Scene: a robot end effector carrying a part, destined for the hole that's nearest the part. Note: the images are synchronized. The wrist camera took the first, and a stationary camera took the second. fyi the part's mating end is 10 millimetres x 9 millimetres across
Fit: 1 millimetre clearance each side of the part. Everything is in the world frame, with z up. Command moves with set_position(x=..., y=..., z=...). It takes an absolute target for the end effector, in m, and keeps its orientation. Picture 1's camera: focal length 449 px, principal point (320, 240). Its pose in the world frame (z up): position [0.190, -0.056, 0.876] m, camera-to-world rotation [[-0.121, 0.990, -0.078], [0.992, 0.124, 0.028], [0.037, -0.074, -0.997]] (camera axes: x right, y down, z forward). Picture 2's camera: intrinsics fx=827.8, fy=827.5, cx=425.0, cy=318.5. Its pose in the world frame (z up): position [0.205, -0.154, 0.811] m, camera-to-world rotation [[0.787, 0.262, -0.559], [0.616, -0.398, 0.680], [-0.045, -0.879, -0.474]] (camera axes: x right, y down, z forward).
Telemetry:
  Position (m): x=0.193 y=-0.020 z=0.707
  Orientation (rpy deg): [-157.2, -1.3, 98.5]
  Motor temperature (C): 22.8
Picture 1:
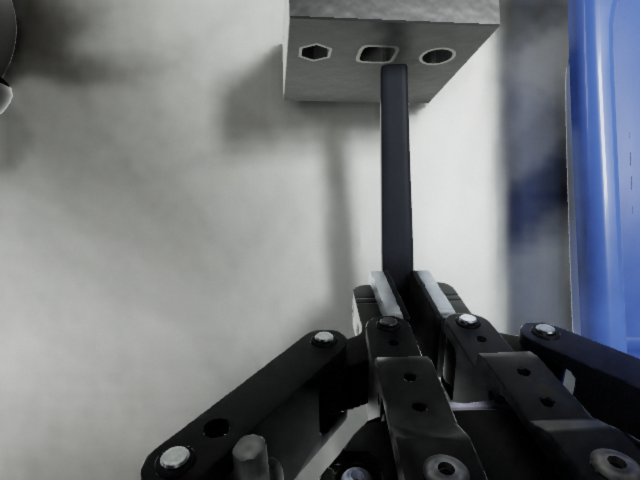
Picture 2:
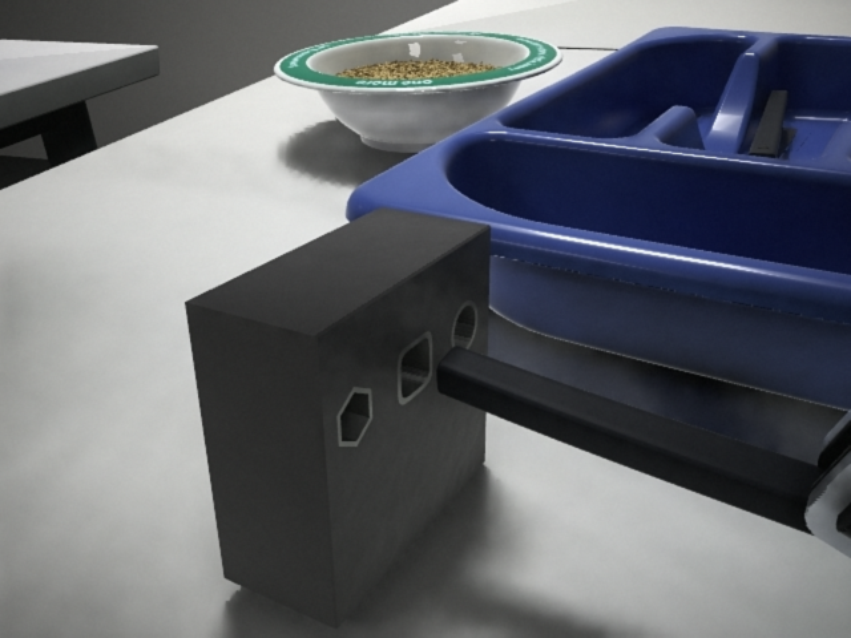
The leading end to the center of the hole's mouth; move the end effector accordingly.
set_position(x=0.190, y=-0.027, z=0.710)
